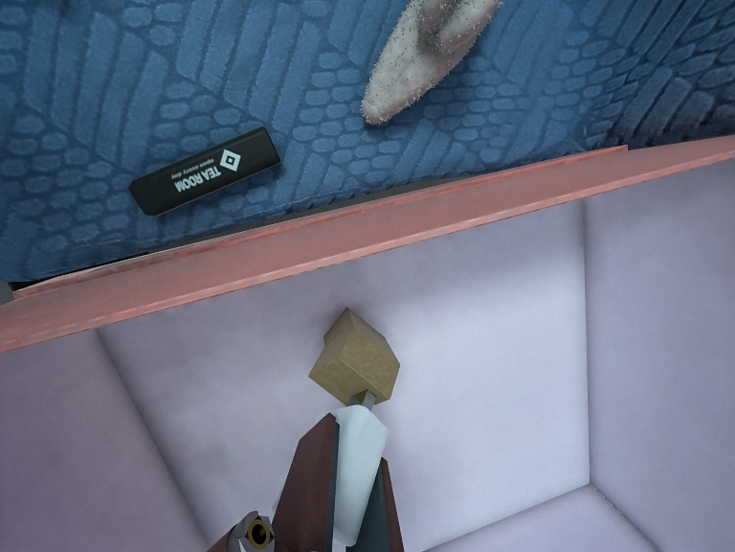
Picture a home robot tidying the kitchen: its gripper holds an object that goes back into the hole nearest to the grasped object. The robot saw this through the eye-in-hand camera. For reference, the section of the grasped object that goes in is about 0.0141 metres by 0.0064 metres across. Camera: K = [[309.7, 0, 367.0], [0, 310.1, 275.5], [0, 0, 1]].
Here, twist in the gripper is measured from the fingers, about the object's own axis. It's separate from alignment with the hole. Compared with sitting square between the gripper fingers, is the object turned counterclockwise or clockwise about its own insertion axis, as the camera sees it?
Clockwise

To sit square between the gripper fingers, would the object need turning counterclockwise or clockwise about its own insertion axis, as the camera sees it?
Counterclockwise

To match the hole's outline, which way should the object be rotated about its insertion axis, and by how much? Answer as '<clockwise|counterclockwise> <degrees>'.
counterclockwise 9

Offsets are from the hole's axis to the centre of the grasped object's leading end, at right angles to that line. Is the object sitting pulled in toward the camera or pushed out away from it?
Pulled in toward the camera, 1.9 mm.

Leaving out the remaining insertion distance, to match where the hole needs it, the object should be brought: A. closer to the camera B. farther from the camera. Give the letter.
B
